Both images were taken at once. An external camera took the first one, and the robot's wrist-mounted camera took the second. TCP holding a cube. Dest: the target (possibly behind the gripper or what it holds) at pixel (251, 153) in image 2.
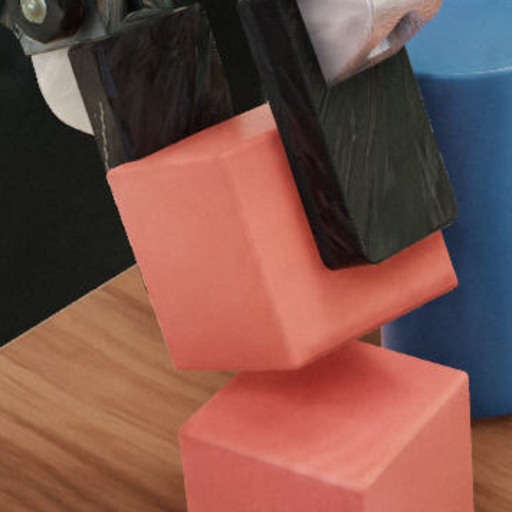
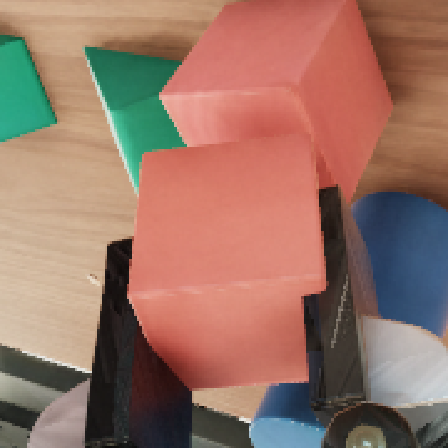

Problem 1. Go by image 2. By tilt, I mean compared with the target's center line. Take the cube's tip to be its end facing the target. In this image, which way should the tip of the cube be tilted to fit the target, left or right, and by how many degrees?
Right, 23 degrees
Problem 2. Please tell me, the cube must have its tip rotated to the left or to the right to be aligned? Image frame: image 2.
To the right.
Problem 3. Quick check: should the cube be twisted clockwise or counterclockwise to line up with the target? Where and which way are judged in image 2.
counterclockwise
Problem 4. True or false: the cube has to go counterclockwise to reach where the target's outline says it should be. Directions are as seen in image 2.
True.
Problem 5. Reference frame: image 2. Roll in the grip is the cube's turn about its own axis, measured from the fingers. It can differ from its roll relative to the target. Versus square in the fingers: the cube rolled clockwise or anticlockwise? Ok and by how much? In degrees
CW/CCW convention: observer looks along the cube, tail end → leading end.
12° clockwise
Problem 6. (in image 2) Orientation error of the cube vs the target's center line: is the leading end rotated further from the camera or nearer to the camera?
further
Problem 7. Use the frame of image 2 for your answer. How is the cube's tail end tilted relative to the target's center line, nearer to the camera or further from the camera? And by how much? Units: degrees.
10° nearer
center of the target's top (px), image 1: (324, 399)
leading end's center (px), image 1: (315, 330)
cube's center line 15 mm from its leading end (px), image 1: (280, 225)
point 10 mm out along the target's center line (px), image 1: (319, 337)
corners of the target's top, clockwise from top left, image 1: (173, 428), (291, 317), (472, 370), (361, 491)
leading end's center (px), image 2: (238, 197)
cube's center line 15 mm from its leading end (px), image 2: (240, 266)
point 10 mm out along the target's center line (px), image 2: (229, 191)
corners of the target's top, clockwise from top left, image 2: (154, 94), (293, 86), (348, 212), (217, 207)
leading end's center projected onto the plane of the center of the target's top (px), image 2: (260, 158)
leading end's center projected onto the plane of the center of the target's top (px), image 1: (320, 390)
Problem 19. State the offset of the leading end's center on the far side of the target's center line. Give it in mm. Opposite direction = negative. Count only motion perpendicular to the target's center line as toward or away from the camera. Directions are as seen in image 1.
1.9
